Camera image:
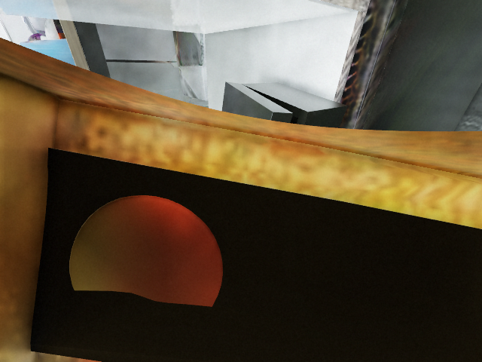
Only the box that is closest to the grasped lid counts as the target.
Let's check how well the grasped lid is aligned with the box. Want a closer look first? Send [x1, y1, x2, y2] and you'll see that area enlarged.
[140, 10, 360, 230]
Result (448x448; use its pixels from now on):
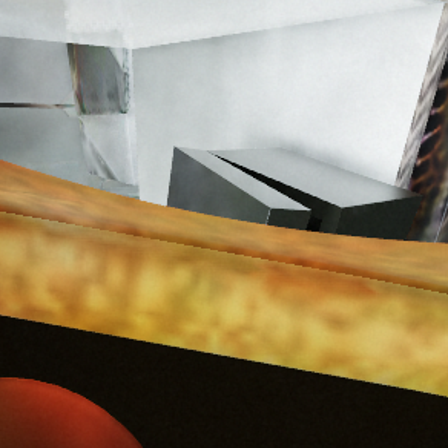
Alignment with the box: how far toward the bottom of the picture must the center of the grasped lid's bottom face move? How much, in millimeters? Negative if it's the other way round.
1.1
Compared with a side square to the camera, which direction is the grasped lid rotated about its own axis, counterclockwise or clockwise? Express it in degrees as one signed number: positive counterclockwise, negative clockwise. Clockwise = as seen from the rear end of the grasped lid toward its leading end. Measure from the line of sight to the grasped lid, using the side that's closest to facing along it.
-27
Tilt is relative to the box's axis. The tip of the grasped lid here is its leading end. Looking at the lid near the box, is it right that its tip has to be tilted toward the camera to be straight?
No
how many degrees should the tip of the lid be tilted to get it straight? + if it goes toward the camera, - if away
-5°
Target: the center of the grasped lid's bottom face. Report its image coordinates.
[225, 272]
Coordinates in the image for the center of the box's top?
[246, 269]
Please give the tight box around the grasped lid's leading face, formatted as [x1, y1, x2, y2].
[178, 150, 312, 402]
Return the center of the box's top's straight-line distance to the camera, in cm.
22.4 cm
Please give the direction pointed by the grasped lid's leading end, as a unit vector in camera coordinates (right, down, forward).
[0.89, -0.11, 0.44]
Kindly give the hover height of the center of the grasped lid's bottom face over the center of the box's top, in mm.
13.2 mm
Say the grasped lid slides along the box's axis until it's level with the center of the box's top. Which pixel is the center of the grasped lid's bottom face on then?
[245, 267]
